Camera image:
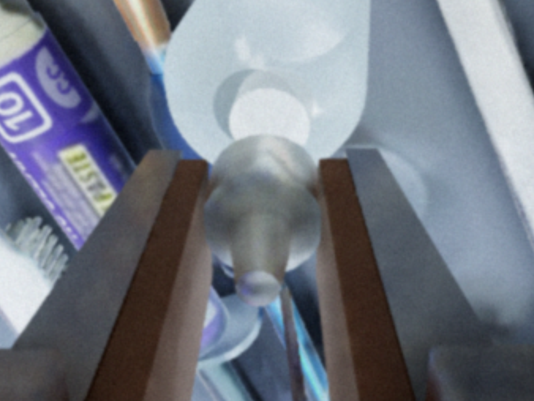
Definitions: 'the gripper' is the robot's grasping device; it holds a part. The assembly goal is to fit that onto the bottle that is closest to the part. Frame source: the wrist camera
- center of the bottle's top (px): x=269, y=125
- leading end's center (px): x=265, y=184
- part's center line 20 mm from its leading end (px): x=257, y=290
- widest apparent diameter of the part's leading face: 111 px
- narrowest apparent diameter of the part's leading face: 96 px
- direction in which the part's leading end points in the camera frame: [0.02, -0.50, 0.87]
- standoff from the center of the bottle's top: 5 mm
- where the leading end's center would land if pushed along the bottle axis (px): x=270, y=161
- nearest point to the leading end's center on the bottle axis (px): x=263, y=146
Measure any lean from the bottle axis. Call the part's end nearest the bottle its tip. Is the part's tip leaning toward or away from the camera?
It's leaning away from the camera.
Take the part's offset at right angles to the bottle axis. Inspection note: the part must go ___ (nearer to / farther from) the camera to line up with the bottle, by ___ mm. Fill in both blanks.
Nearer to, 5 mm
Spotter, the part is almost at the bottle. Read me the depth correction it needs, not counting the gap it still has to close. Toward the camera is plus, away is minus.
+5 mm
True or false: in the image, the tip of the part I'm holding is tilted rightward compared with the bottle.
False
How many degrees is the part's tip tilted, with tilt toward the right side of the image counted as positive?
-4°
